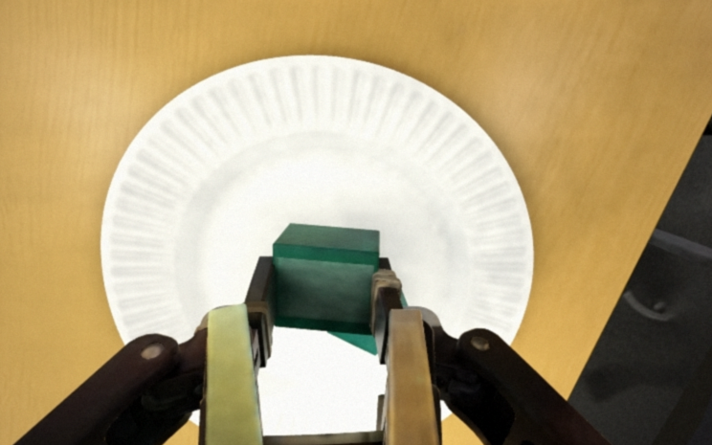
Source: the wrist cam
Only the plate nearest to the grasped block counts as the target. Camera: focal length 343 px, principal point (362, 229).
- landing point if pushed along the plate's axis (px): (334, 246)
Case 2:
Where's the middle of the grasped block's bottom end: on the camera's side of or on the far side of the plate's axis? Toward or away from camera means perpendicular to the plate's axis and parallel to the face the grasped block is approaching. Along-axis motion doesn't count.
camera's side
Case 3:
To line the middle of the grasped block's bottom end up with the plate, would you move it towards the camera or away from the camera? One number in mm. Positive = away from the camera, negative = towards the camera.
22.2
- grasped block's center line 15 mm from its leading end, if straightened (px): (332, 276)
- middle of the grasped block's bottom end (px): (333, 263)
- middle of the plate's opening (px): (318, 283)
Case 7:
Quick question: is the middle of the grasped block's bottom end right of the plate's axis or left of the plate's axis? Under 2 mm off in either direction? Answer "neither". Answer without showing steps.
right
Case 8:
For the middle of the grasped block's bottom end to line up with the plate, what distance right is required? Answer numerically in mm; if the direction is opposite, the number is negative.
-6.2
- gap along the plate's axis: 23.9 mm
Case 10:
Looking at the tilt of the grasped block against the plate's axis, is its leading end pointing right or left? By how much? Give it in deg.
6 degrees right
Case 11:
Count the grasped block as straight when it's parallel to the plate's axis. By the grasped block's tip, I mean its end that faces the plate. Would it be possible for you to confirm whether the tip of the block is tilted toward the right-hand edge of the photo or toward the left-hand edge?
It is tilted toward the right-hand edge.
